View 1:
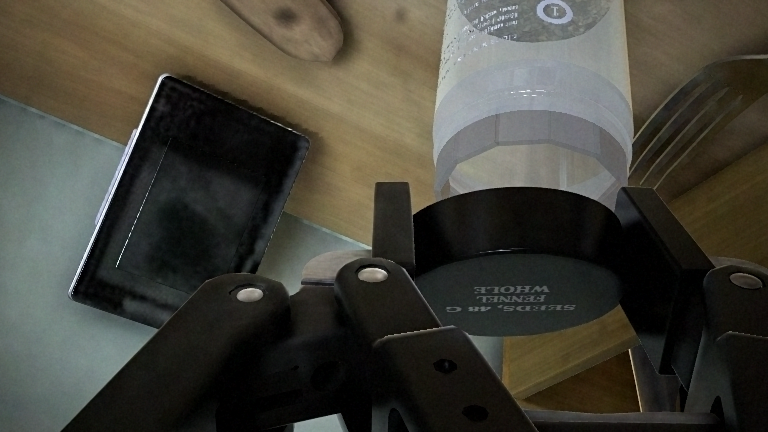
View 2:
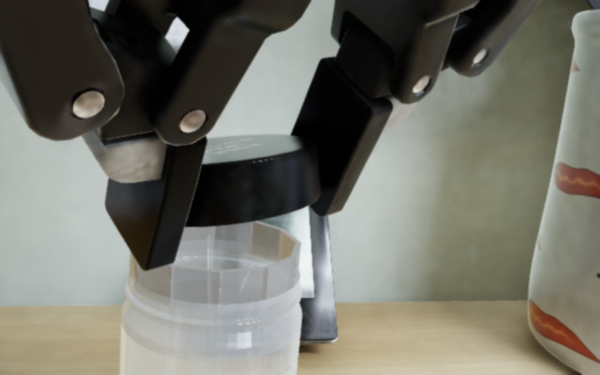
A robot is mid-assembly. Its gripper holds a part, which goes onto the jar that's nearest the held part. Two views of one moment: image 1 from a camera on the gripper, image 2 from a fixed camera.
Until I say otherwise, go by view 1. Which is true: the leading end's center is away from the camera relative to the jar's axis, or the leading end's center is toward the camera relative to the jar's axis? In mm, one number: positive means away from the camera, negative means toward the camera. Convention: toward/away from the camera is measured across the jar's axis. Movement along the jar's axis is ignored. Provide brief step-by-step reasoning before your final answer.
View 1: leading end at (506, 241), jar at (529, 202)
View 2: leading end at (227, 200), jar at (217, 240)
Let g be the gap along the axis, d the offset away from view 1's camera, and s the offset to the right in view 1
s ≈ -4.6 mm
In view 1 it looks 8.4 mm out along the axis: 0.8 g + 0.6 d + 0.01 s = 8.4
In view 2 it looks 1.7 mm across the axis (right is positive): -0.68 d - 0.74 s = 1.7
Solving: g = 8.7 mm, d = 2.5 mm
Answer: 2.5
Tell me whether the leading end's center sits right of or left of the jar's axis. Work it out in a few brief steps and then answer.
Leading end at (506, 241), jar at (529, 202)
Gap along the axis ≈ 8.8 mm
Pushed straight on, it lands at (508, 208)
Its miss has a component of 21.4 px left
Scale that way ≈ 4.67 px/mm
Offset = 21.4 / 4.67 = 4.6 mm
Answer: Left
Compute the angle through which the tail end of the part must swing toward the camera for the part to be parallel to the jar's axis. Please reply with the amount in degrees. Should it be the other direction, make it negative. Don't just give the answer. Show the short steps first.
Leading end at (506, 241)
10 mm back along its center line: (509, 284)
If it were straight, that would be at (505, 281)
The difference has a component of 3.7 px away from the camera
At about 2.52 px/mm, that's 3.7 / 2.52 = 1.5 mm
Its tail end leans asin(1.5 / 10) = 9° that way, so its leading end points toward the camera
Answer: 9
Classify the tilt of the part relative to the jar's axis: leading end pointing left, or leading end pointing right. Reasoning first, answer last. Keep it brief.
Leading end at (506, 241)
10 mm back along its center line: (509, 284)
If it were straight, that would be at (505, 281)
The difference has a component of 4.2 px right
At about 4.92 px/mm, that's 4.2 / 4.92 = 0.9 mm
Its tail end leans asin(0.9 / 10) = 5° that way, so its leading end points left
Answer: Left
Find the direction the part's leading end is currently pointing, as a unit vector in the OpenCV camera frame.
[0.01, -0.89, 0.46]
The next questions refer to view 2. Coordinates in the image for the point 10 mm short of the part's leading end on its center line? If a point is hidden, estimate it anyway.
(222, 161)
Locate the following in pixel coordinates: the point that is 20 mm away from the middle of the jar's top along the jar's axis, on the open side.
(222, 160)
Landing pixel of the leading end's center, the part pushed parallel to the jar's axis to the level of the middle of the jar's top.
(225, 234)
